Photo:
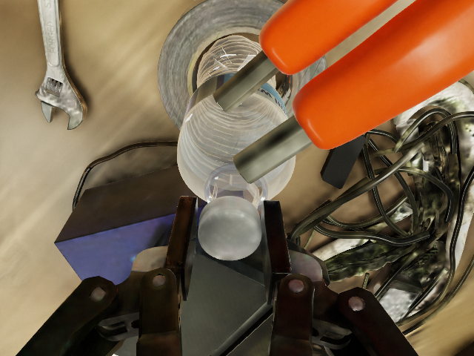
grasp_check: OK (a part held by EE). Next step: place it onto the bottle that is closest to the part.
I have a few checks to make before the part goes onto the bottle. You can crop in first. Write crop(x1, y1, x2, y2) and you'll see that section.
crop(170, 170, 270, 270)
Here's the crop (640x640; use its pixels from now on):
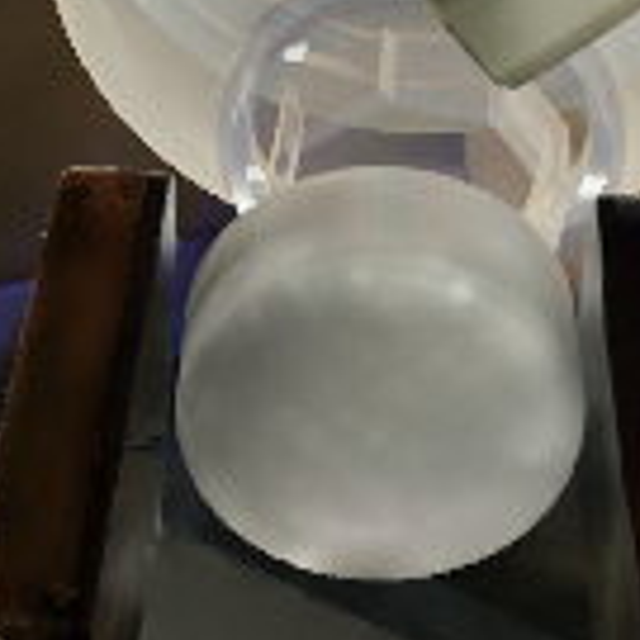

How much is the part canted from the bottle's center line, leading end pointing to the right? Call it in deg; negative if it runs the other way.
-1.1

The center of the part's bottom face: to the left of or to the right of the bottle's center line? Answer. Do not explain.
left

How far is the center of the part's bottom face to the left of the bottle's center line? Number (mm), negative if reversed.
1.9

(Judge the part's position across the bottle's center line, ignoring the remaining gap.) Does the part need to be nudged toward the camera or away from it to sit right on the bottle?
Toward it

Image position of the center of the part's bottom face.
(380, 330)

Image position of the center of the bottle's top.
(413, 217)

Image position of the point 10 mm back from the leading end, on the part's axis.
(377, 429)

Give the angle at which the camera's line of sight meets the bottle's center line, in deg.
36.2°

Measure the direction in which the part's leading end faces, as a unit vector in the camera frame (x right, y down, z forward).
[0.00, -0.53, 0.85]

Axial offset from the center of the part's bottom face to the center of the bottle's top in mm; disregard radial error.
8.1 mm

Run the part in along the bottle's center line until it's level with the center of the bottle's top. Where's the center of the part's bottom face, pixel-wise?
(384, 257)

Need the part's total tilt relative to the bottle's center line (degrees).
1.1°
